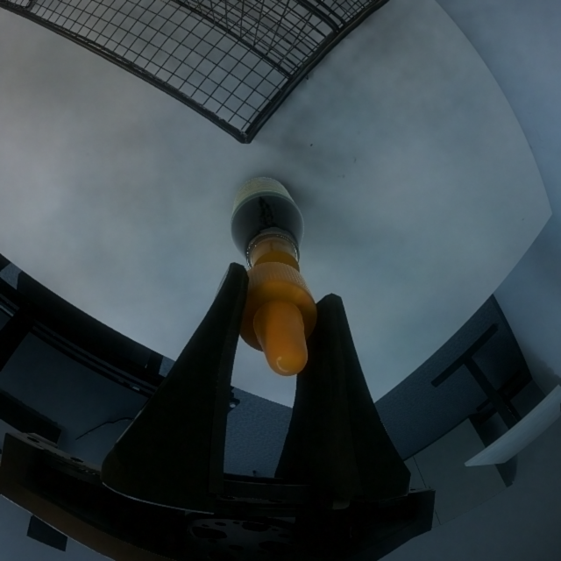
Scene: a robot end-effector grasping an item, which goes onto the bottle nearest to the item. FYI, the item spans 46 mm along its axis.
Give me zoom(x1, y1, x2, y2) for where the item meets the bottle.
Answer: zoom(70, 190, 360, 480)
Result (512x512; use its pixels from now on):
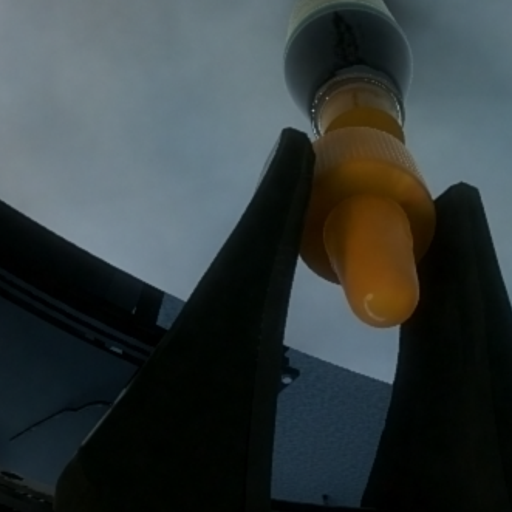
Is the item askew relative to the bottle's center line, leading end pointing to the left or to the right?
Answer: left
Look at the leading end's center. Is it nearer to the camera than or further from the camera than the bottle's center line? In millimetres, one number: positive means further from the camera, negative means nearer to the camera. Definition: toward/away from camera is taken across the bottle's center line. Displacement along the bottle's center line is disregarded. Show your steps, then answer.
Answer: Leading end at (354, 189), bottle at (363, 145)
Gap along the axis ≈ 32.7 mm
Pushed straight on, it lands at (345, 127)
Its miss has a component of 20.6 px nearer to the camera
Scale that way ≈ 2.97 px/mm
Offset = 20.6 / 2.97 = 6.9 mm
So: -6.9
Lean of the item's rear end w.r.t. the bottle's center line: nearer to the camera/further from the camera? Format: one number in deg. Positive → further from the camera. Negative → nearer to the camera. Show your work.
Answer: If it were straight, the item would be seen about 34° from end-on
It's seen about 26° from end-on
Its rear end leans 34 - 26 = 8° nearer to the camera, so its leading end points further from the camera
So: -8
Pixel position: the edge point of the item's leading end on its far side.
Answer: (365, 244)
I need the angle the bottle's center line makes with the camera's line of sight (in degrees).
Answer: 29
